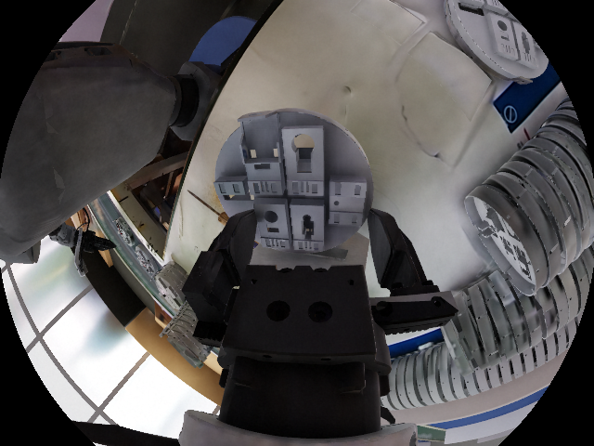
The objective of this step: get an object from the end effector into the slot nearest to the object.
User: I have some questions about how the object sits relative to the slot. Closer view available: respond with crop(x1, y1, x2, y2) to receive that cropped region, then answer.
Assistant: crop(190, 70, 420, 300)
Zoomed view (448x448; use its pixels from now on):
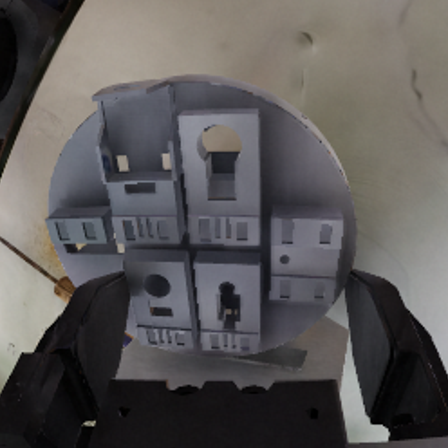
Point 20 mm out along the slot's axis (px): (229, 309)
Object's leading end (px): (207, 346)
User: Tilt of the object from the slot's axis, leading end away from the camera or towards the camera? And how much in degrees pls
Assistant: Away, 9.6°
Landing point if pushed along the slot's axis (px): (208, 354)
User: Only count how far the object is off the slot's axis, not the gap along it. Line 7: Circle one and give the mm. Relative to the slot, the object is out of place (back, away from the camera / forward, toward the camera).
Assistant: Forward, toward the camera, 2.3 mm
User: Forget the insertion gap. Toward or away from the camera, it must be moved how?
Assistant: Away from the camera
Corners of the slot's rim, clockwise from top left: (173, 330), (308, 350), (301, 371), (159, 347)
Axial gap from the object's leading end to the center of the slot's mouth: 4.2 mm
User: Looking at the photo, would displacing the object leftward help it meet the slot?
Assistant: No
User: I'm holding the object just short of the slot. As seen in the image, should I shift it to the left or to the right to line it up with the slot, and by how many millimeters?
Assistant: To the right, 10.3 mm
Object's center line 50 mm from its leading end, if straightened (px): (195, 233)
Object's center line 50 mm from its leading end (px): (197, 243)
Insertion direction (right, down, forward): [0.09, 0.88, 0.48]
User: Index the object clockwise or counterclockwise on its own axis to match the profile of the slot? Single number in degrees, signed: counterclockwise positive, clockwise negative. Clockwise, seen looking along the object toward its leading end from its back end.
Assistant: -11.4
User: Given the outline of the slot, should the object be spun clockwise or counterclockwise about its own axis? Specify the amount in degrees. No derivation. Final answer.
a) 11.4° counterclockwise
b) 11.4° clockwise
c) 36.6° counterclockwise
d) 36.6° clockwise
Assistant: b
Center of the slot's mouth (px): (232, 349)
